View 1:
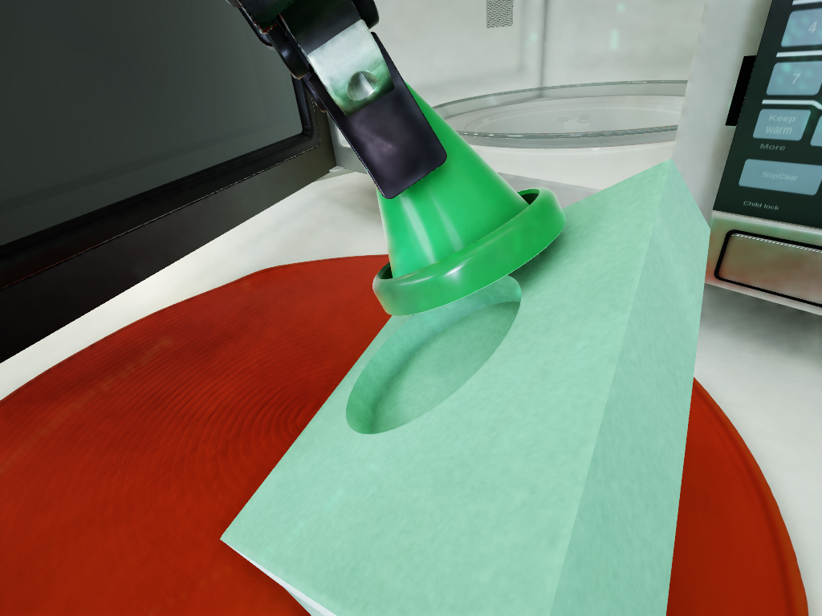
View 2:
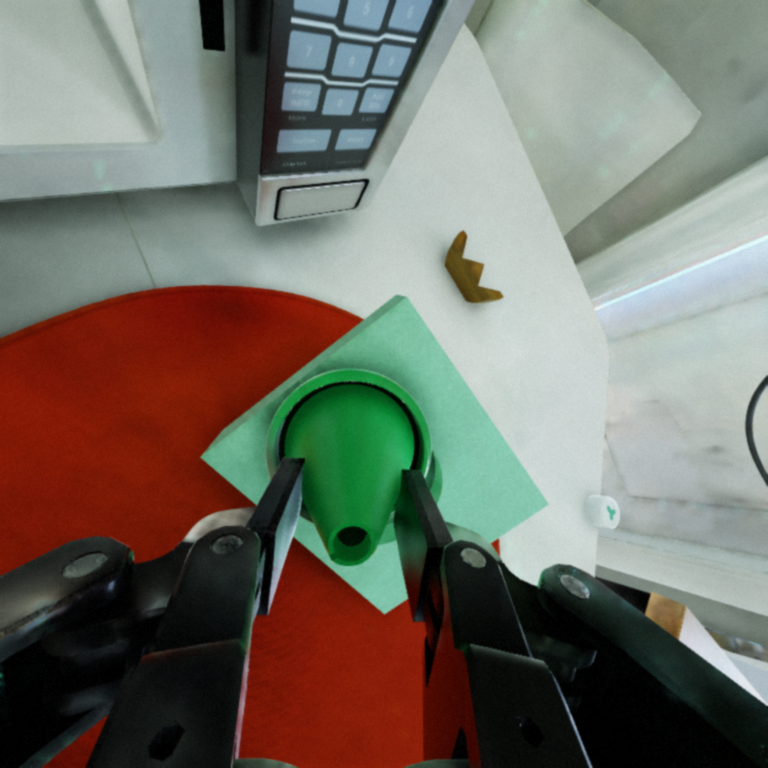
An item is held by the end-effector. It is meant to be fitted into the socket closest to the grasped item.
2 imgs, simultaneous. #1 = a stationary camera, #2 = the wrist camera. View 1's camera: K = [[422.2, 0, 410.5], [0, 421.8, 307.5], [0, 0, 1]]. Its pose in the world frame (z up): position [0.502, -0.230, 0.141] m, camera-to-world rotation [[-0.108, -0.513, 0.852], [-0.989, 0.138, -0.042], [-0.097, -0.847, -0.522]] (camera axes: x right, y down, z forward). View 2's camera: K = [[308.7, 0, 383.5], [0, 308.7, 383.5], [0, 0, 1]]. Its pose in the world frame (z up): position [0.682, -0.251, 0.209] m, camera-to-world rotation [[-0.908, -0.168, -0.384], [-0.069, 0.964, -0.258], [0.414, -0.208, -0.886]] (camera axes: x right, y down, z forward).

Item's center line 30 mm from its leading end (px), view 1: [430, 186]
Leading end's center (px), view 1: [469, 262]
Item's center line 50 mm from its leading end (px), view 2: [351, 502]
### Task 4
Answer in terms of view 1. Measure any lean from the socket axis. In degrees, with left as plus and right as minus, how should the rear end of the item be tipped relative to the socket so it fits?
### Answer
+10°
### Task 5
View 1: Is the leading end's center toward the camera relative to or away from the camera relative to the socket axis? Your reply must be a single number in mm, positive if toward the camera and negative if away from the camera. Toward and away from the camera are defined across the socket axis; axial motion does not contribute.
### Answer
-14.1
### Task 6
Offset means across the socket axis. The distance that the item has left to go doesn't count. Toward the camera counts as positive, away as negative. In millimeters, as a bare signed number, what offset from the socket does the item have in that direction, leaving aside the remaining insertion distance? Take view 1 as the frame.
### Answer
-14.1
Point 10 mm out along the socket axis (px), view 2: [375, 502]
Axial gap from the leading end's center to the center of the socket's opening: 9.0 mm
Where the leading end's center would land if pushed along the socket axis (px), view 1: [484, 281]
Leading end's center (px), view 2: [350, 445]
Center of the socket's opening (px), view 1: [427, 345]
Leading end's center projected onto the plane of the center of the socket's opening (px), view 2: [350, 436]
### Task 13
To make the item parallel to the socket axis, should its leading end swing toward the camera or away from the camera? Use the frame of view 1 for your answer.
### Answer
Away
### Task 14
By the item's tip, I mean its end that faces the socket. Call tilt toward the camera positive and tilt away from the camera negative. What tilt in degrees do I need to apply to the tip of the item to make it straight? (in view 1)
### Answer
-2°
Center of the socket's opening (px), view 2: [373, 489]
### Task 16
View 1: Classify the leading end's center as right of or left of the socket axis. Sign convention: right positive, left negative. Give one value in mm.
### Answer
29.8
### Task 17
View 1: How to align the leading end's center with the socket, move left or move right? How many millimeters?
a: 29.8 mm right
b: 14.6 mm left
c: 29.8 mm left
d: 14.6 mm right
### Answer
c
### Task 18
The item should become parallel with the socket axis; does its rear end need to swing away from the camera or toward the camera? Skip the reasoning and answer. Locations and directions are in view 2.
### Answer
Away
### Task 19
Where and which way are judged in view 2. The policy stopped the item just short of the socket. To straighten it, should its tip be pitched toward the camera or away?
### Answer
Its tip should be pitched toward the camera.
